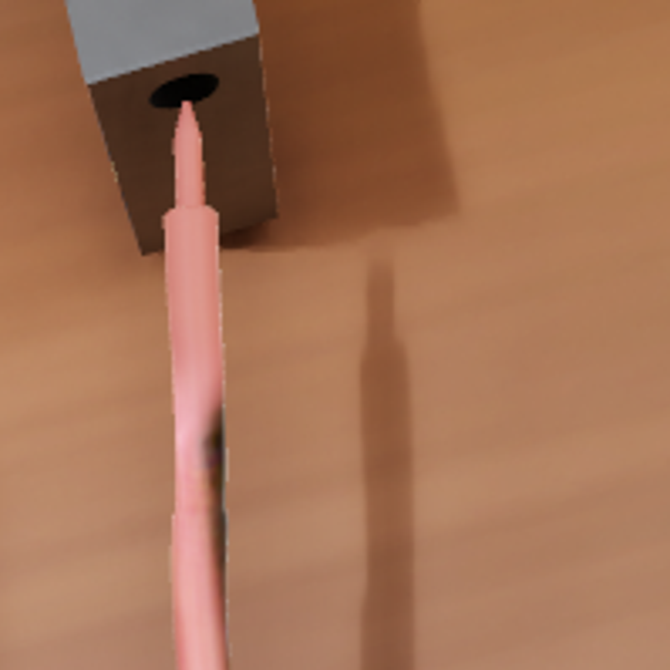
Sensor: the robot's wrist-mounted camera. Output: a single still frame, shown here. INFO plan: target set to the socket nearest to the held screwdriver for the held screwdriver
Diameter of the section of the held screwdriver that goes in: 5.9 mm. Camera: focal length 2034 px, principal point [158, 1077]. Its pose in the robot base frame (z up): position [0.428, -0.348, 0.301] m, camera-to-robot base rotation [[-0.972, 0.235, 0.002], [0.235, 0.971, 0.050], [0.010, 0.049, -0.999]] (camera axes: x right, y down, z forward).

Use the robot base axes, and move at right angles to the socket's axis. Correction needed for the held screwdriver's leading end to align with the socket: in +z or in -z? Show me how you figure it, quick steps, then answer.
Move right ≈ 0.1 mm, along [-0.99, 0.00, 0.12]
Move away from the camera ≈ 3.5 mm, along [-0.12, 0.00, -0.99]
z: 0.1 × 0.12 + 3.5 × -0.99 = -3.5 mm
=> -z

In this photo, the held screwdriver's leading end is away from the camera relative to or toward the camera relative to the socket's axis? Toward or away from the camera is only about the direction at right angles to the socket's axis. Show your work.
Leading end at [186, 101], socket at [184, 91]
Gap along the axis ≈ 2.6 mm
Pushed straight in, it lands at [180, 78]
Its miss has a component of 13.5 px toward the camera
Scale that way ≈ 3.84 px/mm
Offset = 13.5 / 3.84 = 3.5 mm
=> Toward

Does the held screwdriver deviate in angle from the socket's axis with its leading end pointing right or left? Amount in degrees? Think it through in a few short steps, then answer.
Leading end at [186, 101]
50 mm back along its center line: [213, 570]
If it were straight, that would be at [293, 557]
The difference has a component of 80.3 px left
At about 9.21 px/mm, that's 80.3 / 9.21 = 8.7 mm
Its rear end leans asin(8.7 / 50) = 10° that way, so its leading end points right
=> Right, 10°

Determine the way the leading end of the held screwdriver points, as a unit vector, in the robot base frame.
[-0.17, -0.98, 0.01]

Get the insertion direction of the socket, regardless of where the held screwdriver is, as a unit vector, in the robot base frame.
[0.00, -1.00, 0.00]

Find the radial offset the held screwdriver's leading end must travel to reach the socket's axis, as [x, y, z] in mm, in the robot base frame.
[-0.5, 0.0, -3.5]
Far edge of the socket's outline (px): [187, 105]
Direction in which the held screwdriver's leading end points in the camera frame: [-0.06, -1.00, -0.06]
